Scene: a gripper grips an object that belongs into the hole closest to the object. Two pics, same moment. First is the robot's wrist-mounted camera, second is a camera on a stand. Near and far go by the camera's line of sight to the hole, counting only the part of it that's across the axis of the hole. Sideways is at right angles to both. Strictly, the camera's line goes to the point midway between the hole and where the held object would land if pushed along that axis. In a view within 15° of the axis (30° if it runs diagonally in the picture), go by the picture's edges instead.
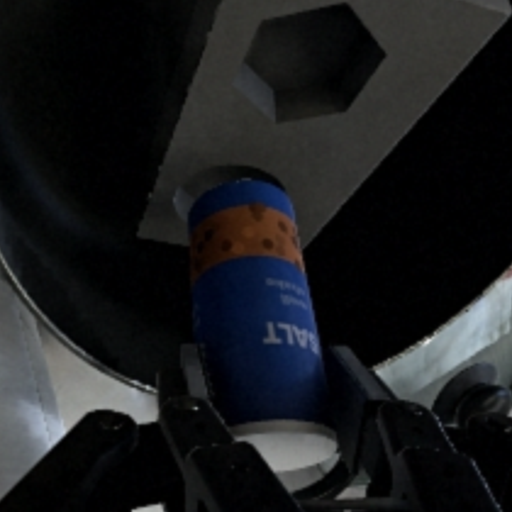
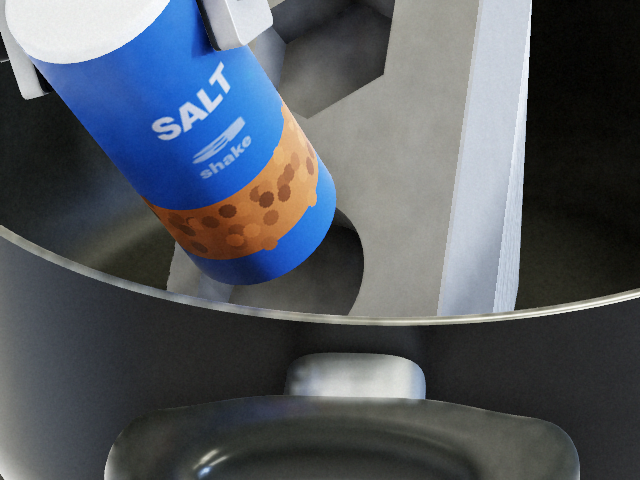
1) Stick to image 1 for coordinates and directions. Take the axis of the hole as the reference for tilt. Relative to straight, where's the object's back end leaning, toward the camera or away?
It's leaning toward the camera.
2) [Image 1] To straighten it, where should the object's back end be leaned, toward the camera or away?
It should be leaned away from the camera.
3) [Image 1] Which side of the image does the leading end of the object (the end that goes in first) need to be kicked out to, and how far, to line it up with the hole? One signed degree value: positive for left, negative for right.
-4°
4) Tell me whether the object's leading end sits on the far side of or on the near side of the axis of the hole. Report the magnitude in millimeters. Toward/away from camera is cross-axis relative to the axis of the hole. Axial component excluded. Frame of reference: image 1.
near side, 9.3 mm
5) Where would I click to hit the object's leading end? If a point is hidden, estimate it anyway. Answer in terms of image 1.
(239, 215)
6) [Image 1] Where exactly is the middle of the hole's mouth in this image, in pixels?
(229, 202)
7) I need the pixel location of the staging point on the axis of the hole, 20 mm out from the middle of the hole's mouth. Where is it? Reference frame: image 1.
(230, 244)
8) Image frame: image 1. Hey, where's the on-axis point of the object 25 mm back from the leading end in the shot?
(246, 270)
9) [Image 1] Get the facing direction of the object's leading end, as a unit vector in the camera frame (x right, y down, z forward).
[-0.02, -0.83, 0.55]
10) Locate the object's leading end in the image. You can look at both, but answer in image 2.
(261, 217)
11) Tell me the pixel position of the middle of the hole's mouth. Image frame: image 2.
(279, 279)
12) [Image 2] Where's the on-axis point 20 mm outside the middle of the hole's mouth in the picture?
(241, 243)
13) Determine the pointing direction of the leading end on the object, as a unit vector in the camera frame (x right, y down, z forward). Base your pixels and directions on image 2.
[0.36, 0.52, 0.77]
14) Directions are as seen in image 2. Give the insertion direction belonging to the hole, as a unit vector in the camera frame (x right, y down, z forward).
[0.41, 0.43, 0.80]
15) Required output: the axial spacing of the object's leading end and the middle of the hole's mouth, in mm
13.4 mm
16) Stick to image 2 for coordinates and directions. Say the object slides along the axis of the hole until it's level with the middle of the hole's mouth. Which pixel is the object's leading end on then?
(285, 241)
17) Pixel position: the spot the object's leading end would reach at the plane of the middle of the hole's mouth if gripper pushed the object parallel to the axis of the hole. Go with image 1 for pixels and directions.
(238, 187)
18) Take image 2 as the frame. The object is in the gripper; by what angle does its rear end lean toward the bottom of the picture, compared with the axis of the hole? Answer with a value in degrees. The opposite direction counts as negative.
-6
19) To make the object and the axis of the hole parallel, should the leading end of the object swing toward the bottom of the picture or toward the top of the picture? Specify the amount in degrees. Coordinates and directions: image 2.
up, 6°
